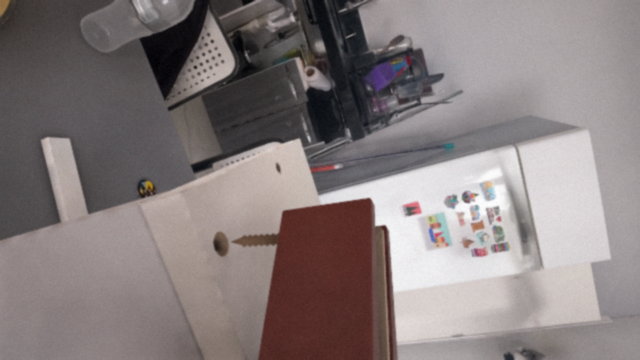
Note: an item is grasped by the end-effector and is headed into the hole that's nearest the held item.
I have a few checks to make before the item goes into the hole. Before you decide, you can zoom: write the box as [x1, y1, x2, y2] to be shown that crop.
[170, 180, 280, 290]
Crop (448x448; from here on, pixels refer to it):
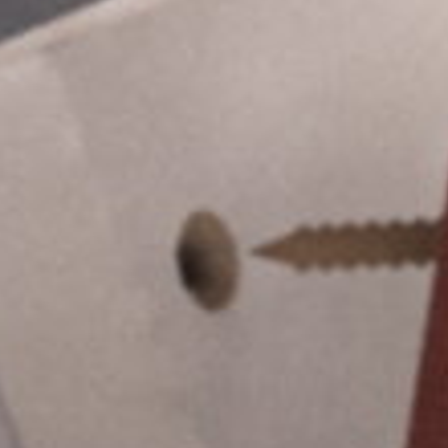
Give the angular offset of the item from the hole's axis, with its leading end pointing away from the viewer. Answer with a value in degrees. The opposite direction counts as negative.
+1
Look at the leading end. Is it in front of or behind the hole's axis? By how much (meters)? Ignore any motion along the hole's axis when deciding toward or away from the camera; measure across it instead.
in front, 0.004 m
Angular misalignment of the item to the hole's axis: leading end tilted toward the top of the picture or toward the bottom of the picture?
up
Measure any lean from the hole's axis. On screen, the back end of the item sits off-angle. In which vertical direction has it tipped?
Down
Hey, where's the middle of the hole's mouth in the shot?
(209, 260)
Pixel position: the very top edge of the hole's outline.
(200, 217)
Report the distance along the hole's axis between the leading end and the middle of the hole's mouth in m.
0.006 m
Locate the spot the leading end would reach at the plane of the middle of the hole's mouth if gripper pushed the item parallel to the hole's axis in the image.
(177, 267)
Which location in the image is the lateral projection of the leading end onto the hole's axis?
(275, 245)
